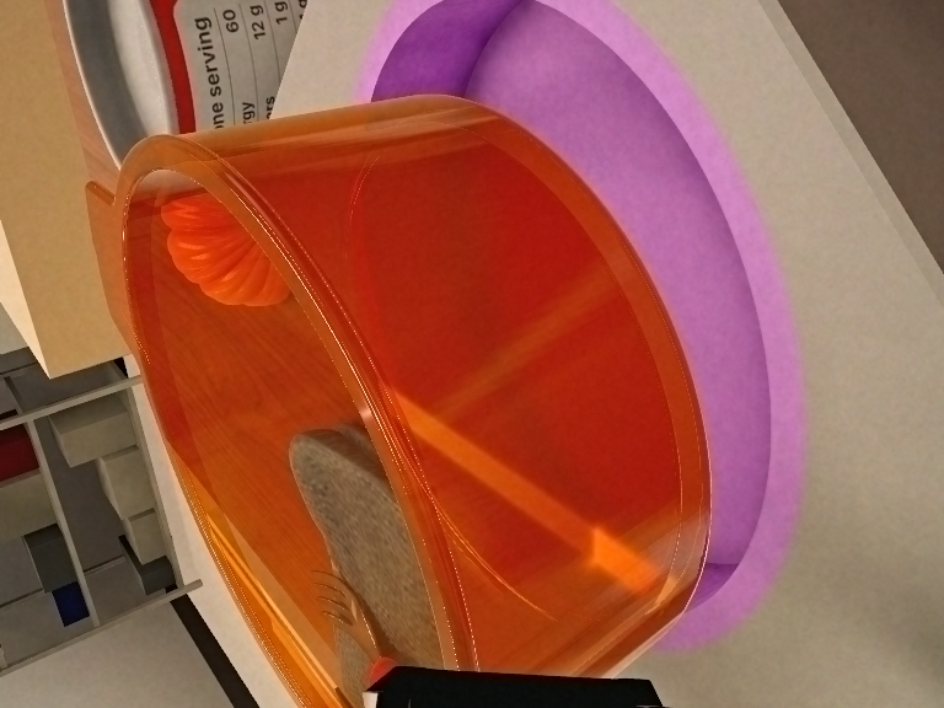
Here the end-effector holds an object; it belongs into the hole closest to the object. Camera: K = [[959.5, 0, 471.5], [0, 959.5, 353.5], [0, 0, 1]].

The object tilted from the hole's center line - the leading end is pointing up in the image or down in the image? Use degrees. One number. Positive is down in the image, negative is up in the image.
-2

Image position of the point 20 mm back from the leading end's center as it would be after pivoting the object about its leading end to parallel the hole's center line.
[377, 429]

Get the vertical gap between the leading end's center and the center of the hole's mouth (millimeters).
2

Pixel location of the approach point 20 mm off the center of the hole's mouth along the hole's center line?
[391, 372]

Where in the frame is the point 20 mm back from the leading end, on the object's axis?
[380, 434]

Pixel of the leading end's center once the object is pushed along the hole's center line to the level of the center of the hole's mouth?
[508, 376]

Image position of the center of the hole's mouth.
[517, 325]

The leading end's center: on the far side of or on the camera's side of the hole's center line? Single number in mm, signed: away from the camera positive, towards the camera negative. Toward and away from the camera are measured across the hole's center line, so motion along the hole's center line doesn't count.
8

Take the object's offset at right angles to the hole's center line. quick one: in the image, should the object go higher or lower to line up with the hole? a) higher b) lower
a

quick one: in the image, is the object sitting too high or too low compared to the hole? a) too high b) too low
b

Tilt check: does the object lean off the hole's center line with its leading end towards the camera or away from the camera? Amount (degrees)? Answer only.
1 degree away

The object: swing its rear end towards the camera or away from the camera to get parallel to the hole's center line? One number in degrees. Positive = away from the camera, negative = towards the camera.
1

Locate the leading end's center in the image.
[499, 380]
